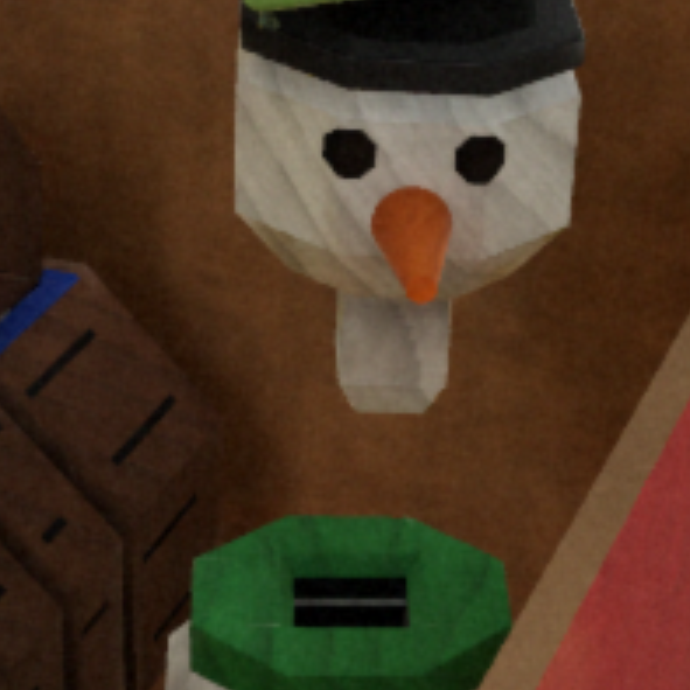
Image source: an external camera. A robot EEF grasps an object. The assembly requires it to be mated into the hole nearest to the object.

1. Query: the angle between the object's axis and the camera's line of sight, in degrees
63.8 degrees
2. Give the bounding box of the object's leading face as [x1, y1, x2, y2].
[342, 378, 434, 419]
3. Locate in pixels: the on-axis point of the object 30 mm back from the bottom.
(409, 22)
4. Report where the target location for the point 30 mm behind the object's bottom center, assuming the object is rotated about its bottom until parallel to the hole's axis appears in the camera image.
(398, 21)
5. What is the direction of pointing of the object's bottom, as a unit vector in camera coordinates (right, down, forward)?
[-0.11, 0.87, 0.48]
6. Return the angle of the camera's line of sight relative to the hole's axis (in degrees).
59.9 degrees
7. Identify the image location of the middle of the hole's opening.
(351, 590)
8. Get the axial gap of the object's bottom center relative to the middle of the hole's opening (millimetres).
16.8 mm
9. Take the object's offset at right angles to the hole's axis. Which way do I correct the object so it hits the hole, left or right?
left
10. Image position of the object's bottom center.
(387, 398)
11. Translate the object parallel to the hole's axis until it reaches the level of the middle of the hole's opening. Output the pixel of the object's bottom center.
(382, 588)
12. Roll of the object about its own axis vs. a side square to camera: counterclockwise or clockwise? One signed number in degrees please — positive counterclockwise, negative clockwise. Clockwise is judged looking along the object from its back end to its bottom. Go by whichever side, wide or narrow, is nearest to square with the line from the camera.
+4.5
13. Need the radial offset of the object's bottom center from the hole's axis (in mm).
2.5 mm
